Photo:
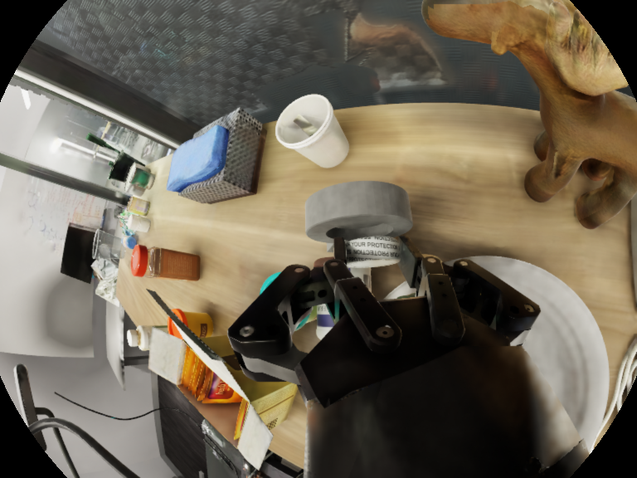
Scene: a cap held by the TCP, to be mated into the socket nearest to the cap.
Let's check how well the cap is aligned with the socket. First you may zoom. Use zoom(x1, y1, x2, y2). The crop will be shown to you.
zoom(290, 170, 440, 320)
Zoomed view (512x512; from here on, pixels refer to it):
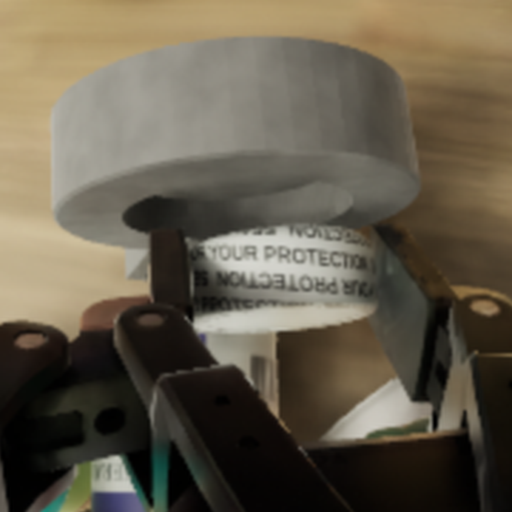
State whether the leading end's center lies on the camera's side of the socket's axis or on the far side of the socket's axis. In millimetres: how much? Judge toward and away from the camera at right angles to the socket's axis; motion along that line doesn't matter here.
Hard to tell from this view: somewhere between 3 mm to the far side and 13 mm to the far side. A closer look or another angle would help.
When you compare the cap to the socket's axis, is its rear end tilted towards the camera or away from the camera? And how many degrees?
Towards, 1°
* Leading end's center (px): (277, 247)
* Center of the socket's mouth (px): (237, 212)
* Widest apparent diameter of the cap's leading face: 186 px
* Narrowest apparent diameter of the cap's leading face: 42 px
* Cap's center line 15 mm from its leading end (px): (282, 318)
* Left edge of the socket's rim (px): (123, 222)
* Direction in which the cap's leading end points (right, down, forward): [-0.03, -0.97, 0.25]
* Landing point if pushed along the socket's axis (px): (274, 222)
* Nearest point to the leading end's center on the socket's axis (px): (239, 239)
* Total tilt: 1°
